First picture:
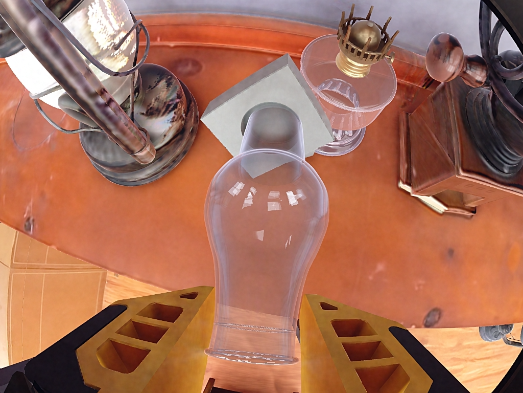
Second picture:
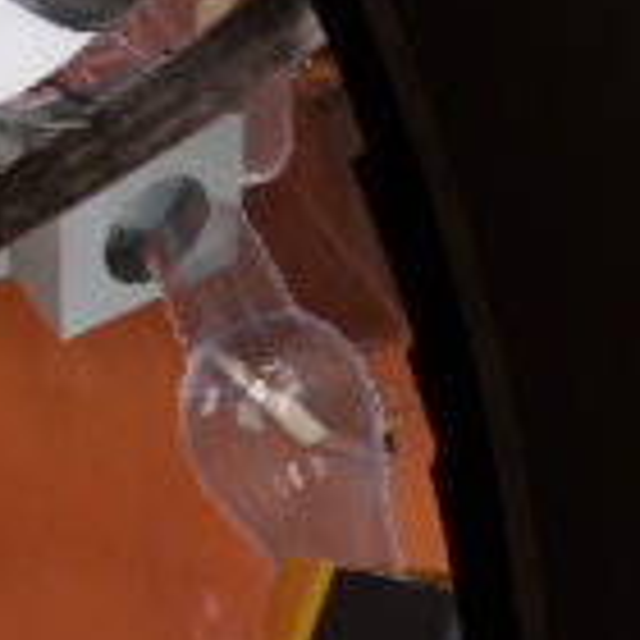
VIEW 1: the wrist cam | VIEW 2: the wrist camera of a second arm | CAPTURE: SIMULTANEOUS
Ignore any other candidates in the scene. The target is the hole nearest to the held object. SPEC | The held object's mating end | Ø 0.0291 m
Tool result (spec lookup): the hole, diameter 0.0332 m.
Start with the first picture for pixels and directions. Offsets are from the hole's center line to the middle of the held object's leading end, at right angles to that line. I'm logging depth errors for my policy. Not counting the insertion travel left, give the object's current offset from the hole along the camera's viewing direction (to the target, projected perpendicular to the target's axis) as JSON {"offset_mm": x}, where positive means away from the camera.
{"offset_mm": -7}
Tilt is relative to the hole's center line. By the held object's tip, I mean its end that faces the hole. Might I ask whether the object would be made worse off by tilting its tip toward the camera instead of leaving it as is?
Yes
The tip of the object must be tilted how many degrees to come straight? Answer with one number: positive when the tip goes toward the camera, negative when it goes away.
-14°
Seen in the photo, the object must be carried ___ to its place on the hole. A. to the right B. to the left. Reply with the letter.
B
